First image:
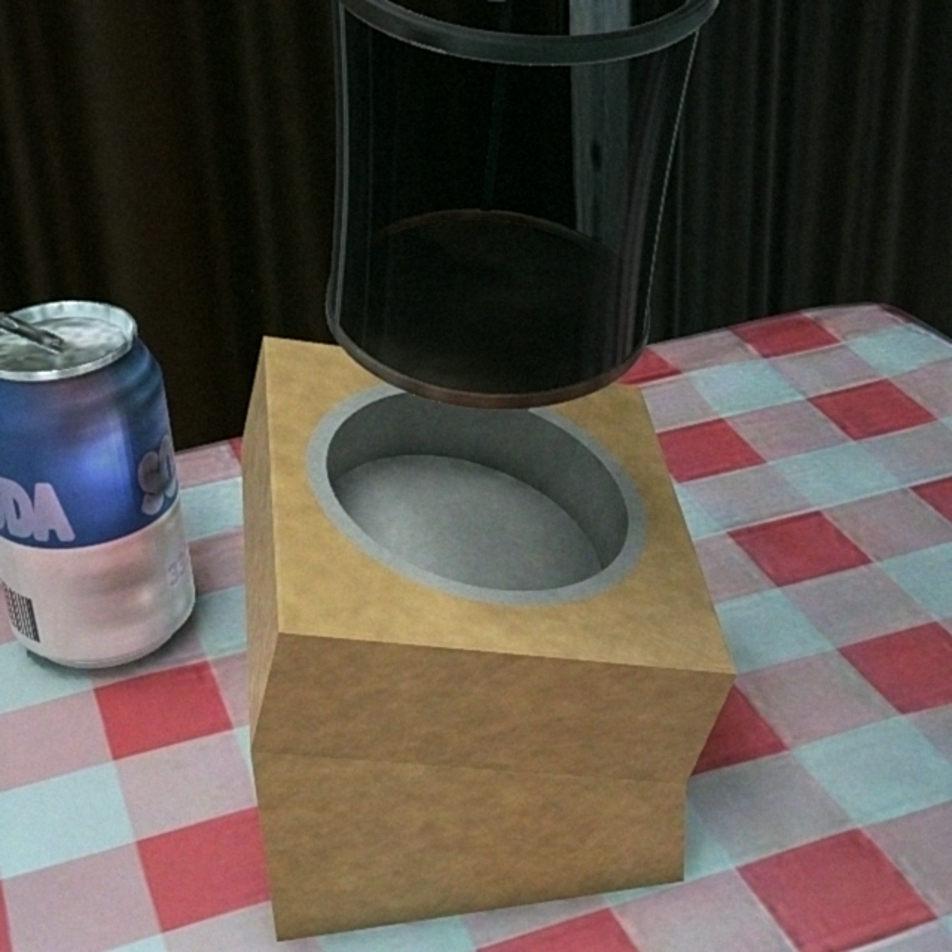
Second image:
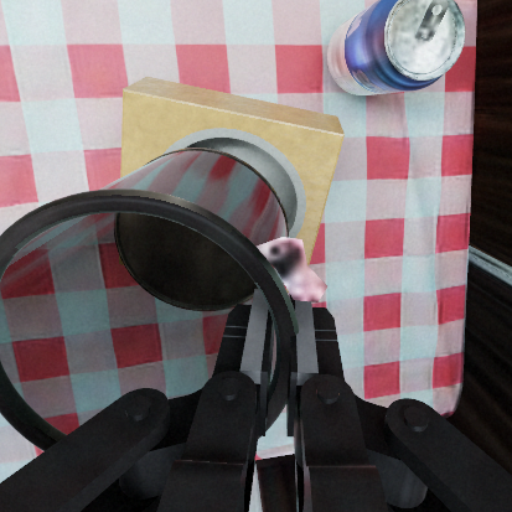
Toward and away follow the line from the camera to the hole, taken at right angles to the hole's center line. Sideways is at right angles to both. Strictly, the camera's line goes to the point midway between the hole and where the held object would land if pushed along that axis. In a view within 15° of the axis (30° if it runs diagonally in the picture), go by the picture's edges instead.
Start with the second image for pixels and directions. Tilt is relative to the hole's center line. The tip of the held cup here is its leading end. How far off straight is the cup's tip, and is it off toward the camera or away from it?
10°, away from the camera

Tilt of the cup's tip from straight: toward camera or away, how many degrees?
Away, 10°

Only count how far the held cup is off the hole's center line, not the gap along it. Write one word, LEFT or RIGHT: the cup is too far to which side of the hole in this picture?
LEFT

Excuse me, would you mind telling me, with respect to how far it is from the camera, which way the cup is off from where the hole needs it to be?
Too near the camera

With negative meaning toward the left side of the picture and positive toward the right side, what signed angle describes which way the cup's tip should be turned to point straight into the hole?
-4°

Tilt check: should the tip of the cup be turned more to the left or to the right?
left
